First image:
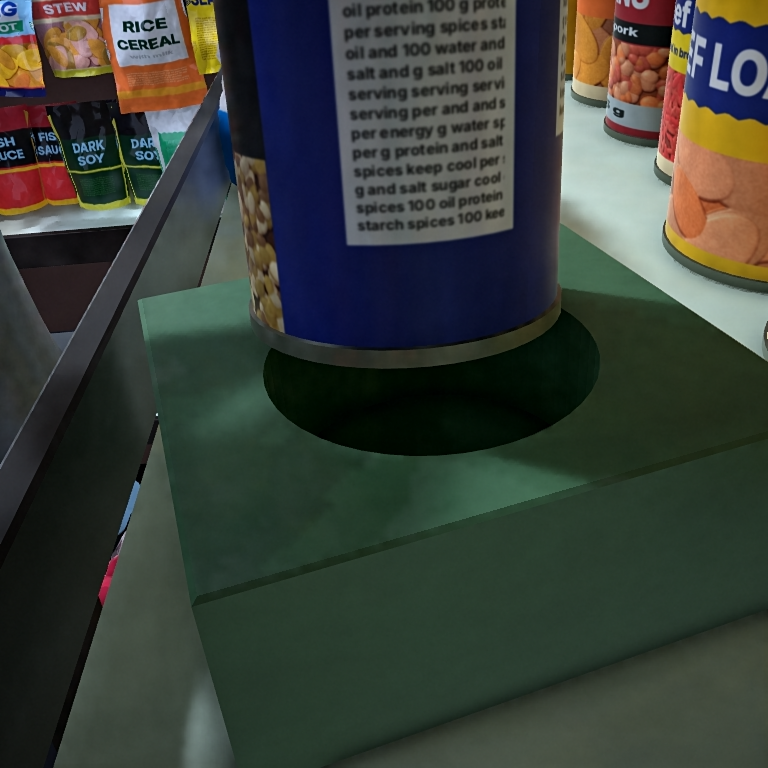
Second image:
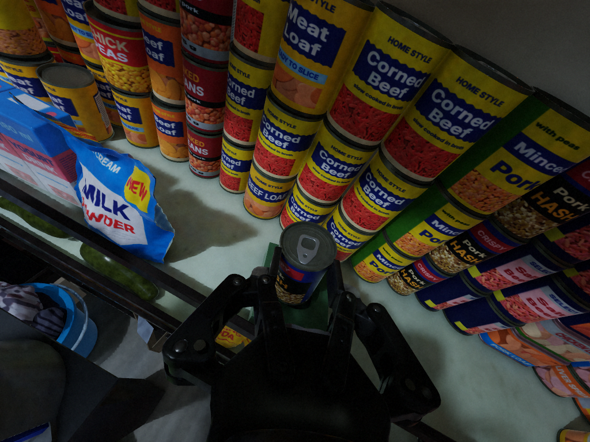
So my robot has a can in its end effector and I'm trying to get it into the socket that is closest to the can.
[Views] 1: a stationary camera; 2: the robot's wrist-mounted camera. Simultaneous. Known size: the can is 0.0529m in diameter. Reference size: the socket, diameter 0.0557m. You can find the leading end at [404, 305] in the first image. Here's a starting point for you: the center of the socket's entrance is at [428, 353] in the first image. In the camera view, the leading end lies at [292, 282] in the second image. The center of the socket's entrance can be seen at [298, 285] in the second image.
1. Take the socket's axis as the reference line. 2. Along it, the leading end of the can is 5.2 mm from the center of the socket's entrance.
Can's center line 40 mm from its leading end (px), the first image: [392, 57]
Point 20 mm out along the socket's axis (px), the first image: [423, 242]
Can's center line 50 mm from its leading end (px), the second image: [301, 261]
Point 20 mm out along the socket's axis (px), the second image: [303, 279]
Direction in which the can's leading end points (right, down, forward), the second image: [-0.19, 0.64, 0.74]
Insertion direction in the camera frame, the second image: [-0.30, 0.57, 0.77]
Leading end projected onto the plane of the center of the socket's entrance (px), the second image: [291, 284]
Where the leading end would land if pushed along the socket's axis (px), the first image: [406, 332]

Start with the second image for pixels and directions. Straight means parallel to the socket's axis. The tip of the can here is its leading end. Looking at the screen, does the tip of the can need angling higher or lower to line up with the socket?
Higher

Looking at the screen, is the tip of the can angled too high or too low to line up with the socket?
Too low

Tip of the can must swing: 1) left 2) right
1

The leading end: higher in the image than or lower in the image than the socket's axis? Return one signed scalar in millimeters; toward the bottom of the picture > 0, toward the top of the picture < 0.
-0.3
